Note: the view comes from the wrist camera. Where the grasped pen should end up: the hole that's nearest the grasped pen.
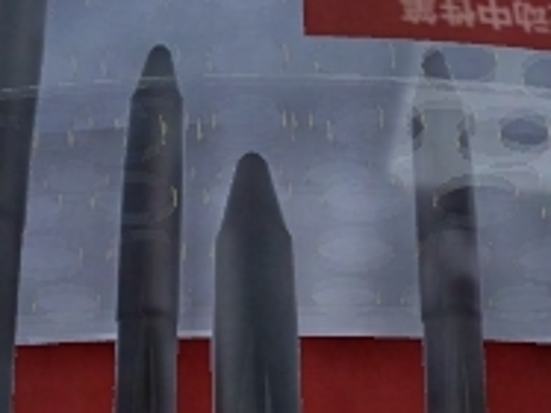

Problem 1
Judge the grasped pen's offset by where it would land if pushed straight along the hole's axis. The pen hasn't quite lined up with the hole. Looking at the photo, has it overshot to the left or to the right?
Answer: It has overshot to the right.
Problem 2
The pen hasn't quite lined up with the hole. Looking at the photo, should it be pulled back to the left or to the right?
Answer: It should be pulled back to the left.
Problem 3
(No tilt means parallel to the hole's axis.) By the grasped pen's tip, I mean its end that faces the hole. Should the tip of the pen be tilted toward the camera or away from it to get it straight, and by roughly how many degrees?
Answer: Away from the camera, 2.7°
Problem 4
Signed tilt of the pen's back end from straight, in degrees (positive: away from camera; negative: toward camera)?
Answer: +2.7°
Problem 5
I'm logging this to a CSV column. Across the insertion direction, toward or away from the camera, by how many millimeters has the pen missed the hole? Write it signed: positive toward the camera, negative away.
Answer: -2
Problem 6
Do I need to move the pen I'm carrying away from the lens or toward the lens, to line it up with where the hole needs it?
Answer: I need to move it toward the lens.
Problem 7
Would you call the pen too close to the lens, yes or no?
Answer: No
